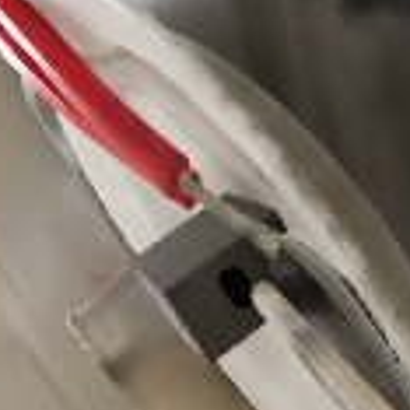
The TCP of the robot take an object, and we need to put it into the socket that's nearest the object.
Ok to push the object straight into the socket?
Not yet. Tilt the object's back end 10° right, pivoting on its leading end. Move the object 1.1 mm left and 1.7 mm down in the image. Then slide it straight in.
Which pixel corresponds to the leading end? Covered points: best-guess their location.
[267, 300]
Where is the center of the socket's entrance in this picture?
[238, 288]
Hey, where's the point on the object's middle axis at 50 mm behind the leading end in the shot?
[328, 371]
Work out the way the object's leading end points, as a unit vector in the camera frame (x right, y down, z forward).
[-0.29, -0.28, 0.91]
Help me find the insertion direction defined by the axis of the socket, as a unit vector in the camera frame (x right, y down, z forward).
[-0.45, -0.25, 0.86]
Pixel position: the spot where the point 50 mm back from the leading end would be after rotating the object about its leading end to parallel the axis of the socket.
[361, 363]
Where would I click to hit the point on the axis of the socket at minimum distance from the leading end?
[264, 306]
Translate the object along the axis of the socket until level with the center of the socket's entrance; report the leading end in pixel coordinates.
[241, 282]
